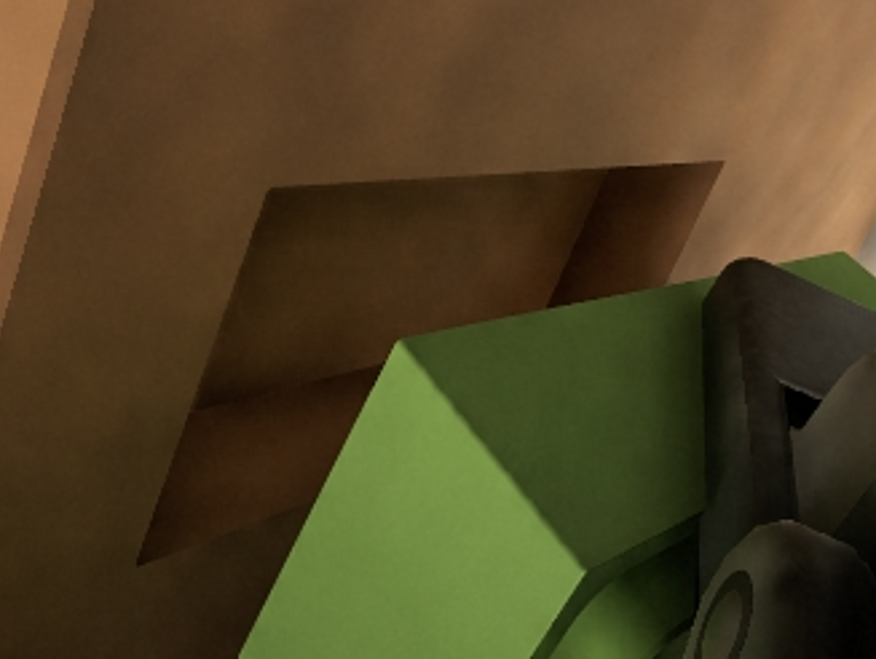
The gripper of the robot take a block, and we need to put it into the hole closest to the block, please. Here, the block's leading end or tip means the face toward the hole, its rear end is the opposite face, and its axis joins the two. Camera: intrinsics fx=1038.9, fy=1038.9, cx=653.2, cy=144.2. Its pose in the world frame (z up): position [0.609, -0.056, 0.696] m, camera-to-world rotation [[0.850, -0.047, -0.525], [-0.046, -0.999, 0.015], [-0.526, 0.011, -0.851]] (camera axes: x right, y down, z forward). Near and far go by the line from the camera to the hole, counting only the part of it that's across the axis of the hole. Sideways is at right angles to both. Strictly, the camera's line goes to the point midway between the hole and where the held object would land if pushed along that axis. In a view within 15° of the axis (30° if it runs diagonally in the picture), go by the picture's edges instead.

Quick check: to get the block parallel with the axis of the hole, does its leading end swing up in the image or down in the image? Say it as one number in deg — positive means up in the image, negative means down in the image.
-8
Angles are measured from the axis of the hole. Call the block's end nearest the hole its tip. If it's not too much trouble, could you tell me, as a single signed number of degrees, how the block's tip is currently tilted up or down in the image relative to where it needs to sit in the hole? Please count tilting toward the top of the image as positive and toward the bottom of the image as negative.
+8°
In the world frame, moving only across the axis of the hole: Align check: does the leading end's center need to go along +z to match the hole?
Yes
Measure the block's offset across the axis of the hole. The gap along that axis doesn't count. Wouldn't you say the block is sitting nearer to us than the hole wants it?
No
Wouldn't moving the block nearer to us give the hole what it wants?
Yes
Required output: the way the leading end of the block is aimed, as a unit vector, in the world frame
[-0.79, 0.61, -0.07]
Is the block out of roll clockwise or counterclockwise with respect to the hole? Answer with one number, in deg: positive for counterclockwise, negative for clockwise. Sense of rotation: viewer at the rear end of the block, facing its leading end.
2
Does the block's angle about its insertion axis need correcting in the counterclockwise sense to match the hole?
No.
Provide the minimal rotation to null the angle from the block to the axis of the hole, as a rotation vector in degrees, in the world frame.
[2, 3, 6]
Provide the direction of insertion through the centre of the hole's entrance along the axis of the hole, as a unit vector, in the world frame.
[-0.85, 0.52, 0.00]
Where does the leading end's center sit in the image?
(603, 412)
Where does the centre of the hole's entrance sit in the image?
(497, 317)
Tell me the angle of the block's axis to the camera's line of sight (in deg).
69°
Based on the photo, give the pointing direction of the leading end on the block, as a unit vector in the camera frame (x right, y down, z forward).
[-0.66, -0.58, 0.48]
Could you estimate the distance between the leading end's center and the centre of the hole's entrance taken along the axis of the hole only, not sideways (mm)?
13.7 mm
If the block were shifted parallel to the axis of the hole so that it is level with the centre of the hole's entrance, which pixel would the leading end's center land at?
(502, 329)
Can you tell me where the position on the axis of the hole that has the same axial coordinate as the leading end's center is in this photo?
(599, 401)
